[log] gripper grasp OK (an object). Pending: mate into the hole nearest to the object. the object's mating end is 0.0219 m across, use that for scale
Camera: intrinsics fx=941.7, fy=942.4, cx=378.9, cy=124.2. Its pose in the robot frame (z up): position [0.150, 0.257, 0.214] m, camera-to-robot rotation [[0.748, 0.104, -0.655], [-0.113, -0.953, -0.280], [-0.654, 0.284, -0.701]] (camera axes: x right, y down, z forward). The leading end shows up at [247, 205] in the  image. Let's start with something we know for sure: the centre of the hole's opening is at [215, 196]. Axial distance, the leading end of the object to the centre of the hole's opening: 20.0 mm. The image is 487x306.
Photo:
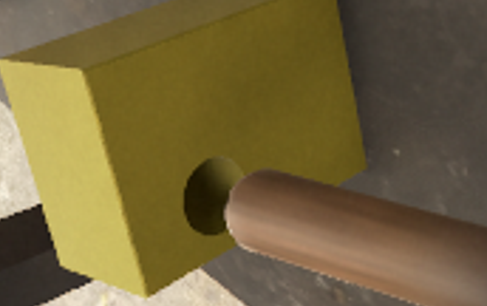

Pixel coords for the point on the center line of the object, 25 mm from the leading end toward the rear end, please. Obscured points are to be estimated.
[318, 226]
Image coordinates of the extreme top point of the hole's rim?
[226, 157]
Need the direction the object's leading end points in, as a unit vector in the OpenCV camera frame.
[-0.79, -0.16, 0.60]
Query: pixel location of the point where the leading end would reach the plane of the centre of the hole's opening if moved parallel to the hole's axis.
[200, 194]
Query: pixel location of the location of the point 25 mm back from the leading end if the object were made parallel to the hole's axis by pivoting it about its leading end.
[313, 221]
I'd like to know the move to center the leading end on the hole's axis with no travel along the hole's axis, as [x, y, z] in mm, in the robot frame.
[0.0, -2.5, -4.9]
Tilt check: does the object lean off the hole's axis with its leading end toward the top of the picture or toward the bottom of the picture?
up
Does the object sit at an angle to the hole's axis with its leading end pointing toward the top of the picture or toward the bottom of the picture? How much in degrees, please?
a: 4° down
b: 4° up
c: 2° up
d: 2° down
c
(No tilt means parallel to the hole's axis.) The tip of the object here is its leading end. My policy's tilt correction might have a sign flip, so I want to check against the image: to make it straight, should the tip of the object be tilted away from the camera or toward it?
The tip should be tilted away from the camera.
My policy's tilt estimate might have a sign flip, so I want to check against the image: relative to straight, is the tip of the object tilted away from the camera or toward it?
The tip is tilted toward the camera.
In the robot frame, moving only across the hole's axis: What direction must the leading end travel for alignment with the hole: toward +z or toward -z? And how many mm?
-z, 4.9 mm
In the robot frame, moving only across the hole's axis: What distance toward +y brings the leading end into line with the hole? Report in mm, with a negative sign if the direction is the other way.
-2.5
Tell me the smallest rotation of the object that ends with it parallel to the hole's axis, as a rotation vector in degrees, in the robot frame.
[0, -3, 4]
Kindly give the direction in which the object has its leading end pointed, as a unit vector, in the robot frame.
[-1.00, 0.07, 0.05]
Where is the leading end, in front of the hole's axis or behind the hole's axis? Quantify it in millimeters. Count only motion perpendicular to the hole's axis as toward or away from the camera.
in front, 5.5 mm
